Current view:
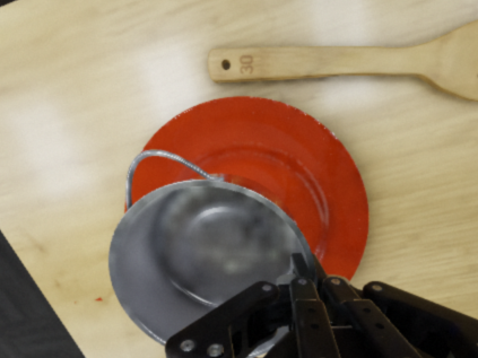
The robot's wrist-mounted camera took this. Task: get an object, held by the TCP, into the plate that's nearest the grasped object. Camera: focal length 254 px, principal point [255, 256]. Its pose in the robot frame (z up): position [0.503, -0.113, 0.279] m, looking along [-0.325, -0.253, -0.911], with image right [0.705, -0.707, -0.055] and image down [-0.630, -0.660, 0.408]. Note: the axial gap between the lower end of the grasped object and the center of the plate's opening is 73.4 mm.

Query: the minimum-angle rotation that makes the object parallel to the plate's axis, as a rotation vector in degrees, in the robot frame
[-1, 1, 0]
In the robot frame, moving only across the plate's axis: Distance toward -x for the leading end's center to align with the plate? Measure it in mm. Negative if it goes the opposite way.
6.9
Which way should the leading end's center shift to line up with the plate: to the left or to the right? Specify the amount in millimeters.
Right, 11.9 mm
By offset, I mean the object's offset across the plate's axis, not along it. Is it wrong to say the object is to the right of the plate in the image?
Yes
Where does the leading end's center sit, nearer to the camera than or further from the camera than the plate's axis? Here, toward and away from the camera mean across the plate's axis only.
Nearer
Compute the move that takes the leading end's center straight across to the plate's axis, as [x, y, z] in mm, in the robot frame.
[-6.9, -16.4, 0.0]
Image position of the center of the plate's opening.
[244, 236]
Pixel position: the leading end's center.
[226, 248]
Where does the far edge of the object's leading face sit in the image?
[208, 301]
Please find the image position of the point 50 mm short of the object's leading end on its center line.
[213, 281]
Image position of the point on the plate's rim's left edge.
[129, 196]
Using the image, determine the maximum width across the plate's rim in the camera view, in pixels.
238 px
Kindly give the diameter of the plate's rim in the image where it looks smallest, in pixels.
225 px
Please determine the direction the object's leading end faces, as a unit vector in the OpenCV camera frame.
[0.05, -0.42, 0.90]
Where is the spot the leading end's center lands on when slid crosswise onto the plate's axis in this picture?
[235, 267]
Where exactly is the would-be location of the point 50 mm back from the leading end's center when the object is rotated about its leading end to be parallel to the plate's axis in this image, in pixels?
[212, 280]
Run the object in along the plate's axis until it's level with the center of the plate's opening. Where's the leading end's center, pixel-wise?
[237, 221]
